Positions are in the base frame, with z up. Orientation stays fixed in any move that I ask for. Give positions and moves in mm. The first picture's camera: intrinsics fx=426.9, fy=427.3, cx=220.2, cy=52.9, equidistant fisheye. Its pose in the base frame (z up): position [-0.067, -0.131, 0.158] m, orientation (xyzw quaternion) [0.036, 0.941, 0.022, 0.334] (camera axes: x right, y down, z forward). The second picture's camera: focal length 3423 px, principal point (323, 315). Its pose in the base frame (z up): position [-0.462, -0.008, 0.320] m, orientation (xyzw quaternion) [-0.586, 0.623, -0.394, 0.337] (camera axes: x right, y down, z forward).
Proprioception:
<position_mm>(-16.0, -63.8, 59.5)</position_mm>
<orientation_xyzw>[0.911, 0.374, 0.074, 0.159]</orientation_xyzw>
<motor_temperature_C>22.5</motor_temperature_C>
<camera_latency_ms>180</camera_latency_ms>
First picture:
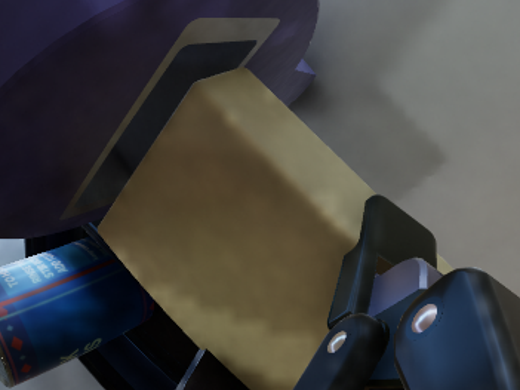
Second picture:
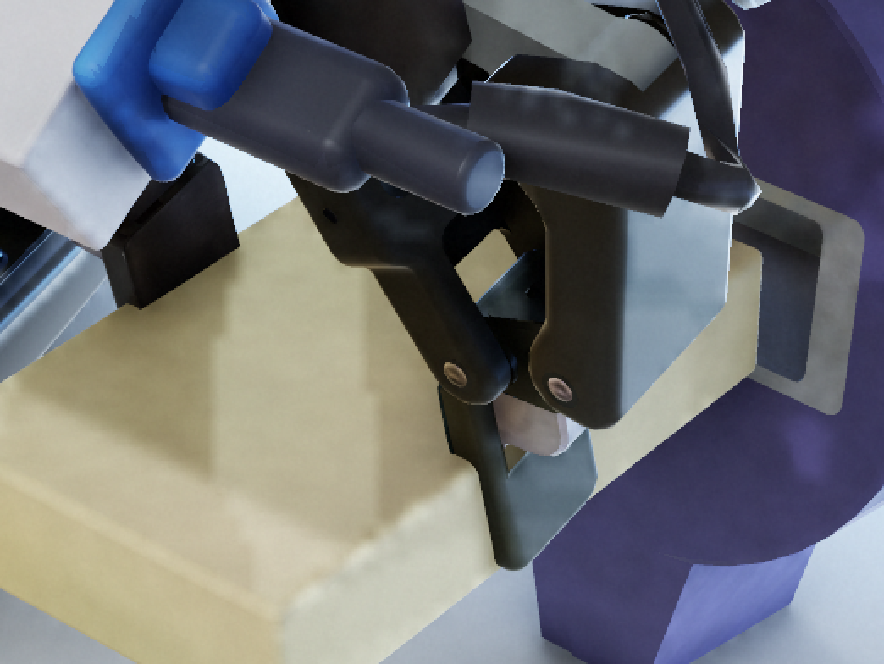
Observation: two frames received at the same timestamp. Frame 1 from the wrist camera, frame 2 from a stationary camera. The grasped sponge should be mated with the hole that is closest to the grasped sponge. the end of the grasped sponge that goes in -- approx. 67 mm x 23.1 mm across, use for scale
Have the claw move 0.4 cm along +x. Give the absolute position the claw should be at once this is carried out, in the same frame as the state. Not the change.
(-12.0, -63.8, 59.5)
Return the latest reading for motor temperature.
22.5 C
